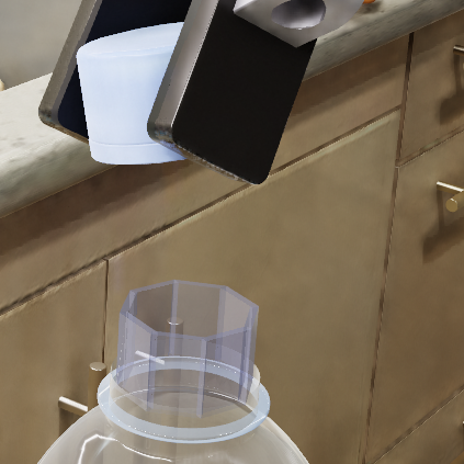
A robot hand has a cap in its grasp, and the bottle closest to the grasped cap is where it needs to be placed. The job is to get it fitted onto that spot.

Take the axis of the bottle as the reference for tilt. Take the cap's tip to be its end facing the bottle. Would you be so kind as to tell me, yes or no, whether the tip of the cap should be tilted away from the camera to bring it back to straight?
Yes

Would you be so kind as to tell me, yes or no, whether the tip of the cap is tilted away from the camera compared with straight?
No

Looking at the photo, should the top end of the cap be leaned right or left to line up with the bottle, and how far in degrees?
Right, 12°

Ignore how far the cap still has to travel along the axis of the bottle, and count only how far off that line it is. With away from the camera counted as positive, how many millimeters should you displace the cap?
-5.0 mm

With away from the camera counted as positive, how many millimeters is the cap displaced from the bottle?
5.0 mm

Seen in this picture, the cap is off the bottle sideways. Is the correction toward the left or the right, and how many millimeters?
Toward the right, 3.7 mm
